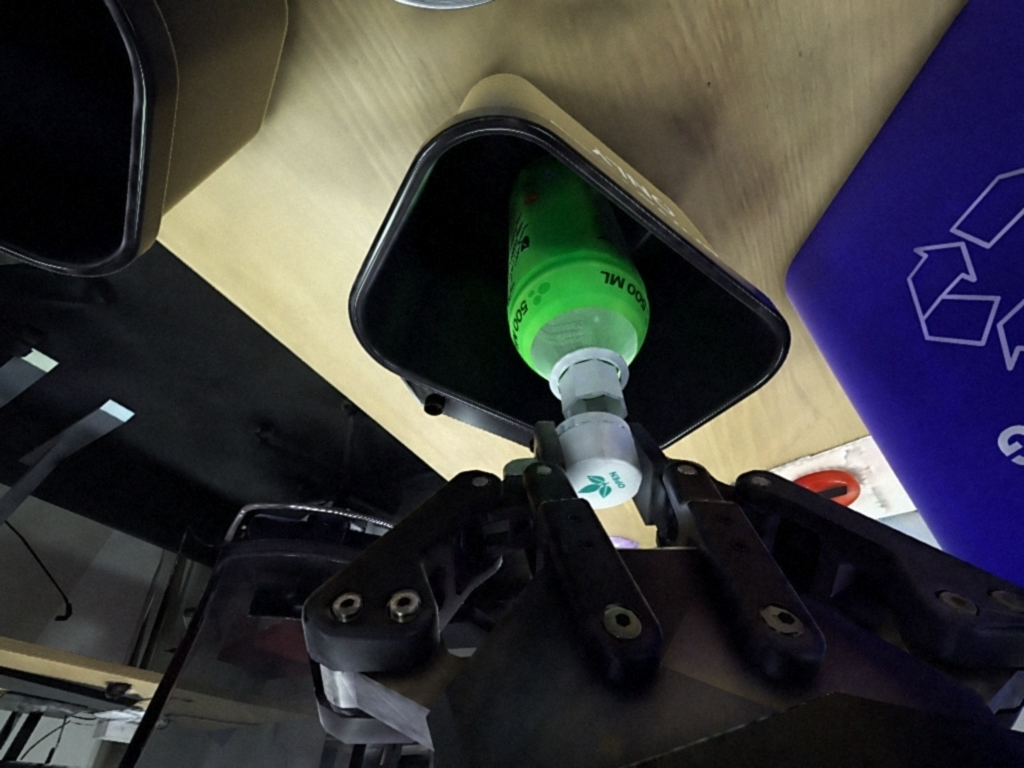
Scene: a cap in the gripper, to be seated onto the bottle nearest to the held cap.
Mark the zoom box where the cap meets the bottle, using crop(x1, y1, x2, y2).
crop(510, 340, 690, 520)
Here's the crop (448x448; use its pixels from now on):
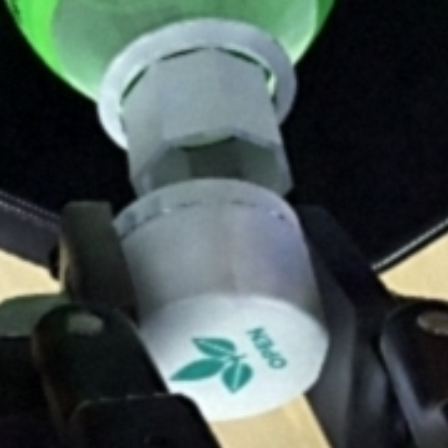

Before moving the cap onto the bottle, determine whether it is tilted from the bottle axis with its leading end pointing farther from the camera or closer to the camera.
farther

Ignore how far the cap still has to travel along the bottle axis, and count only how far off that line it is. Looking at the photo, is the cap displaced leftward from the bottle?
Yes

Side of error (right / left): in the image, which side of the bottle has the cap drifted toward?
Left

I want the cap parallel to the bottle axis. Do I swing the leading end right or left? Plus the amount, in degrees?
right, 1 degree

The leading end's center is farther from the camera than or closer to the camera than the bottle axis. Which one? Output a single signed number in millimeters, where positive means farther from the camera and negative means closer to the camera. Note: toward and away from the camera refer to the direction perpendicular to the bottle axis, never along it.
5

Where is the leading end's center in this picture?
(199, 246)

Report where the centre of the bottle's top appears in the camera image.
(212, 183)

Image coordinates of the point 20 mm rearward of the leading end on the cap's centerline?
(220, 359)

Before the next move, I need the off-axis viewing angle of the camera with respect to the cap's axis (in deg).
50 degrees

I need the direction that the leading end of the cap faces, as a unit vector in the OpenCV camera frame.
[-0.01, -0.67, 0.75]

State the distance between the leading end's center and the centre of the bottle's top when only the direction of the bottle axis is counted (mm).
8 mm

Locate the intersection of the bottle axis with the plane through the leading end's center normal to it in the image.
(219, 222)

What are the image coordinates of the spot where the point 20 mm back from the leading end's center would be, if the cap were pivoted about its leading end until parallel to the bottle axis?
(218, 362)

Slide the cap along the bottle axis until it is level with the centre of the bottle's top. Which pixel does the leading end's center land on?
(193, 207)

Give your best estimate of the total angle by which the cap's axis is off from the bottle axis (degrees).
2 degrees
